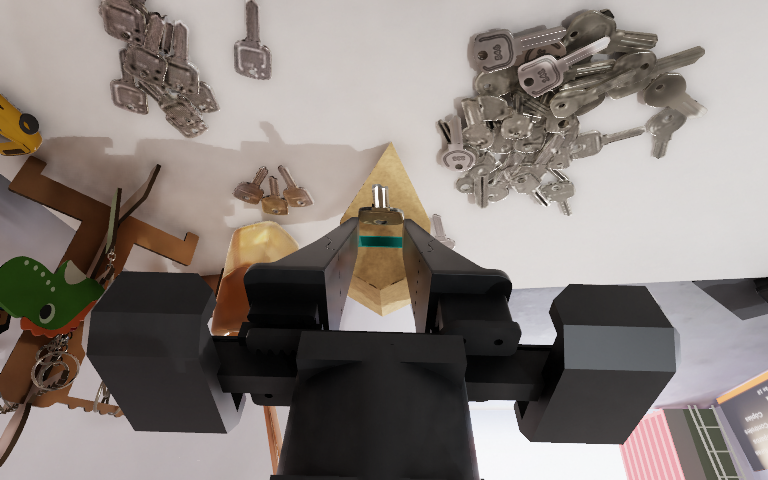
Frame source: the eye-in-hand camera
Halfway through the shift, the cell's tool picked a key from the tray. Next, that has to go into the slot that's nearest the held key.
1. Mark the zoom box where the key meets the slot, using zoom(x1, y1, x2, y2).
zoom(320, 140, 480, 300)
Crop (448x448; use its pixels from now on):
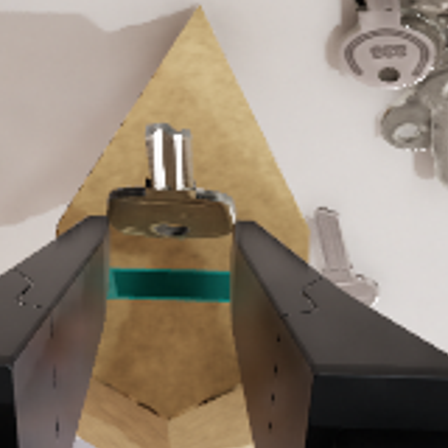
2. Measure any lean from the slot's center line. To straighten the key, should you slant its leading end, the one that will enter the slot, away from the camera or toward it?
toward
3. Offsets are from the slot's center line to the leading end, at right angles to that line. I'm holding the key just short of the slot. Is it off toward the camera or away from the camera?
It's off toward the camera.
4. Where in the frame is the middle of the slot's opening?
(177, 284)
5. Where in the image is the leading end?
(172, 235)
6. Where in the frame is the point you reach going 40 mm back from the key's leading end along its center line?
(165, 147)
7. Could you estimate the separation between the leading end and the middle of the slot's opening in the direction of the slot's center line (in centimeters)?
2.0 cm
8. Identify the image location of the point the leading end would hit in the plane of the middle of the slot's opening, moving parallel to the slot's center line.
(177, 293)
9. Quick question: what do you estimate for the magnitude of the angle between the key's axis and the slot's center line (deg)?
16°
